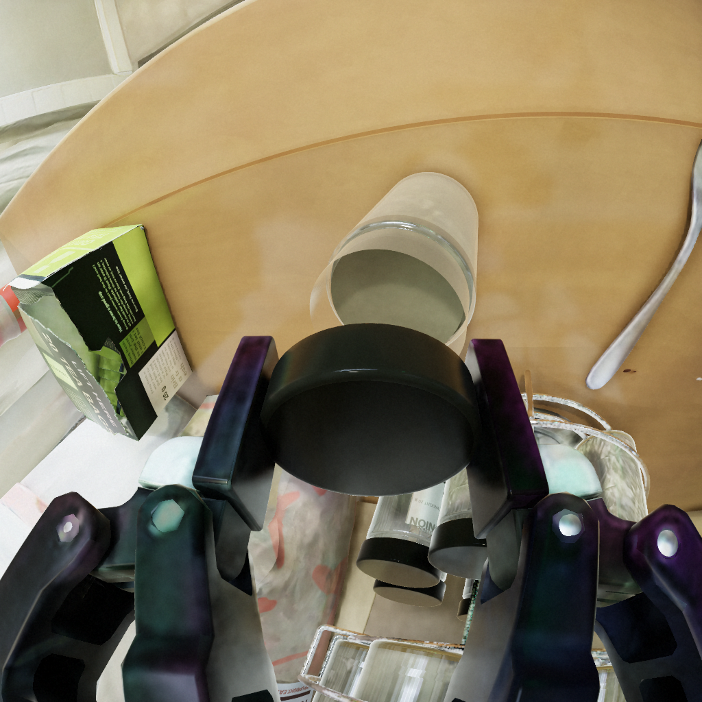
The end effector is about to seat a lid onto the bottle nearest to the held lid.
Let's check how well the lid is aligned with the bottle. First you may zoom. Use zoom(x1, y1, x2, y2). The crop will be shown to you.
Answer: zoom(220, 200, 600, 580)
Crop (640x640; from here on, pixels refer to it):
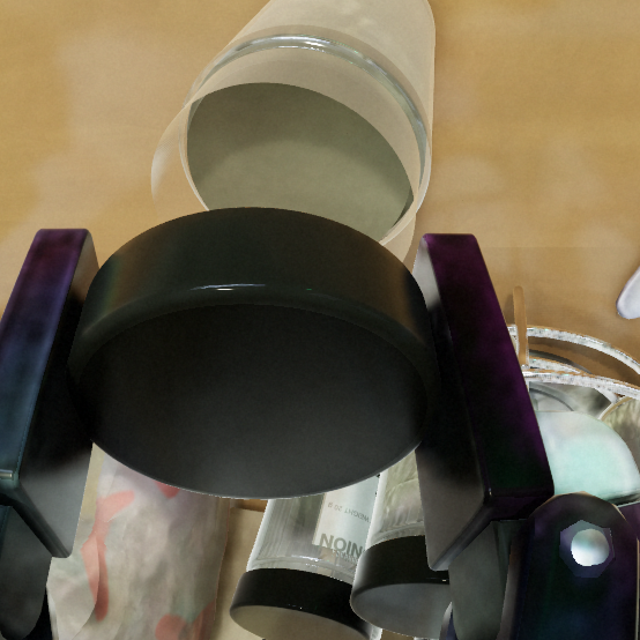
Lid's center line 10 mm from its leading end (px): (252, 406)
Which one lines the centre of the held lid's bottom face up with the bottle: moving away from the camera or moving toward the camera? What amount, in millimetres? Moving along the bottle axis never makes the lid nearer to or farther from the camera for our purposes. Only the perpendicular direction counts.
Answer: 7.7 mm toward
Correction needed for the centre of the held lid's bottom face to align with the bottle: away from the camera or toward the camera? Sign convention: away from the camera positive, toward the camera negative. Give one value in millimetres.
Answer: -7.7
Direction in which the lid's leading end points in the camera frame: [0.07, -0.67, 0.74]
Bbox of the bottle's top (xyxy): [187, 61, 410, 260]
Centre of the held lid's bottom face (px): (255, 342)
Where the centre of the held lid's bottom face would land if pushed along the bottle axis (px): (303, 214)
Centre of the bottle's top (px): (295, 169)
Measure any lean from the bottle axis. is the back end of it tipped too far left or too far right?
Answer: right
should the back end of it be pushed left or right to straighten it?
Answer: left
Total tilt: 14.3°
